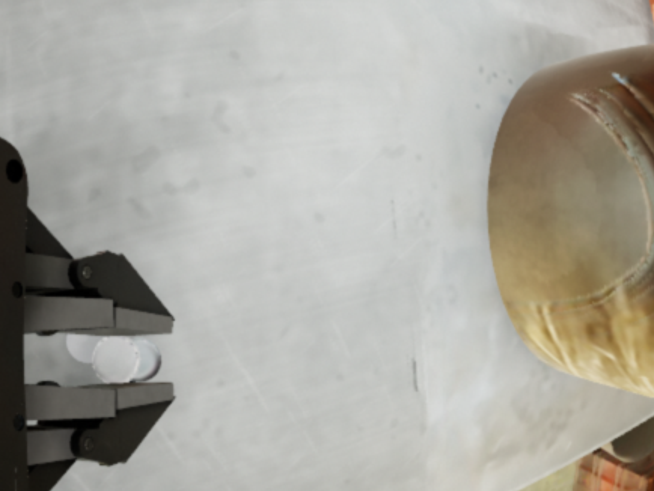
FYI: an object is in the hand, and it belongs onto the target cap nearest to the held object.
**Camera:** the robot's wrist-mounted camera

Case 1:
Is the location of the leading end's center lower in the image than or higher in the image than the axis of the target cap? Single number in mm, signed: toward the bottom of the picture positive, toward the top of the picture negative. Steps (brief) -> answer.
Leading end at [117, 359], target cap at [139, 361]
Gap along the axis ≈ 18.0 mm
Pushed straight on, it lands at [119, 349]
Its miss has a component of 14.5 px toward the top of the picture
Scale that way ≈ 2.31 px/mm
Offset = 14.5 / 2.31 = 6.3 mm
Final answer: -6.3
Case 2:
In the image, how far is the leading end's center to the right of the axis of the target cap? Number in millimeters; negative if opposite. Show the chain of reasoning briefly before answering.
Leading end at [117, 359], target cap at [139, 361]
Gap along the axis ≈ 18.0 mm
Pushed straight on, it lands at [119, 349]
Its miss has a component of 18.3 px to the left
Scale that way ≈ 2.29 px/mm
Offset = 18.3 / 2.29 = 8.0 mm
Final answer: -8.0
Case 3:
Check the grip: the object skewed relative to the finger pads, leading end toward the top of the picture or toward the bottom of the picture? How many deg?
Can't tell exactly from this view: probably between 17 degrees up and 31 degrees down. A closer look or another angle would help.
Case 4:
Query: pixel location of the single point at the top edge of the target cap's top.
[136, 338]
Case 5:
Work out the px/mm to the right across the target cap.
2.3
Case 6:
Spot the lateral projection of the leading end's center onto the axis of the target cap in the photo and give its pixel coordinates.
[139, 372]
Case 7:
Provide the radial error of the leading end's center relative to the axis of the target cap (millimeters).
10.2
